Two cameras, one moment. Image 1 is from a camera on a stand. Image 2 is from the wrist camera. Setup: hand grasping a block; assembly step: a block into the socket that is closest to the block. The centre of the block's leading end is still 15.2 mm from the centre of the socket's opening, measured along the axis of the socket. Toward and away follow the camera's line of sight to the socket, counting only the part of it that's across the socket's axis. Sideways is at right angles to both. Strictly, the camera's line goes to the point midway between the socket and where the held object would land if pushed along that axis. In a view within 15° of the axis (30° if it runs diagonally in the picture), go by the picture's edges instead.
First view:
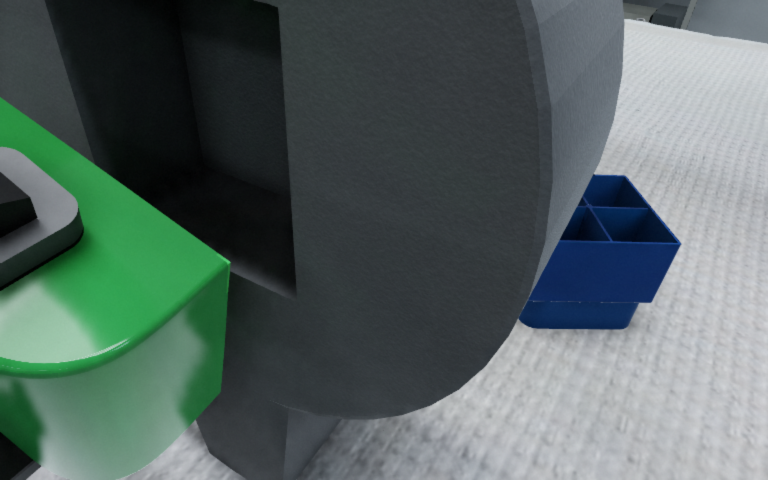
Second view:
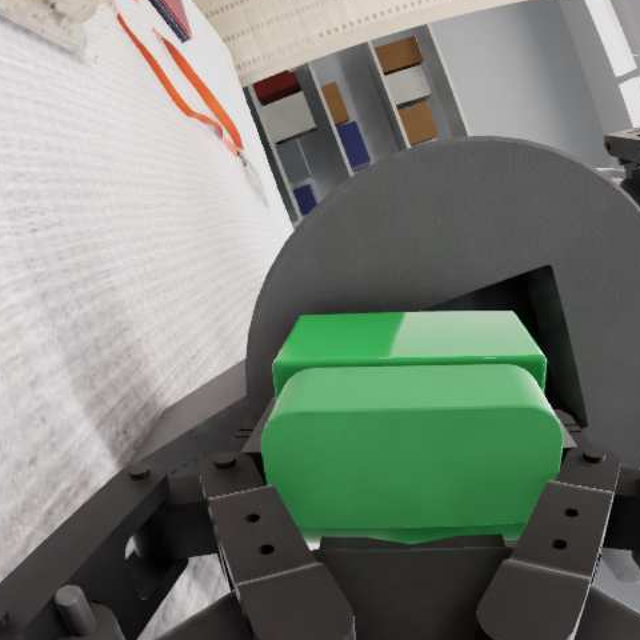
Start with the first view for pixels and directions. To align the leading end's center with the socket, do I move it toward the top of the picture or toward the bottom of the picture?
Up

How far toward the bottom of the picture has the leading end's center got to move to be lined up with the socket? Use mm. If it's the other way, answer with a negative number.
-18.7

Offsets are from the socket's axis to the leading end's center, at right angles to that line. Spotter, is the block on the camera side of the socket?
No

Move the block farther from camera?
No

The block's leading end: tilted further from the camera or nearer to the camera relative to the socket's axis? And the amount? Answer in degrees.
4° nearer

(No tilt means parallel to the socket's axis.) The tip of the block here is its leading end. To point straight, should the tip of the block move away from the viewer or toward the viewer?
away

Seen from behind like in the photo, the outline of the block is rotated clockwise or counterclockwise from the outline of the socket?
clockwise

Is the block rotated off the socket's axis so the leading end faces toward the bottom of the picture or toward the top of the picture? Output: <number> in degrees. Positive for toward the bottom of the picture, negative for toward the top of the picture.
-5

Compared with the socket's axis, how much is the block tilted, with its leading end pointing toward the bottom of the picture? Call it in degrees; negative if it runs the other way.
-5
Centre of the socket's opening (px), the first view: [171, 138]
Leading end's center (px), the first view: [120, 263]
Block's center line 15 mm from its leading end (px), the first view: [63, 305]
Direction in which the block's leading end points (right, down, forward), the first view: [0.50, -0.58, 0.64]
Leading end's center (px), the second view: [408, 411]
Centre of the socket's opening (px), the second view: [488, 382]
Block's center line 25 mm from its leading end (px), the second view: [410, 453]
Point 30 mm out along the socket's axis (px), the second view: [515, 420]
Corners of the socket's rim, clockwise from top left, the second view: [366, 330], [550, 263], [589, 426], [428, 489]
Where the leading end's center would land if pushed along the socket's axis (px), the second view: [403, 392]
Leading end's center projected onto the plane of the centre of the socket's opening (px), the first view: [170, 232]
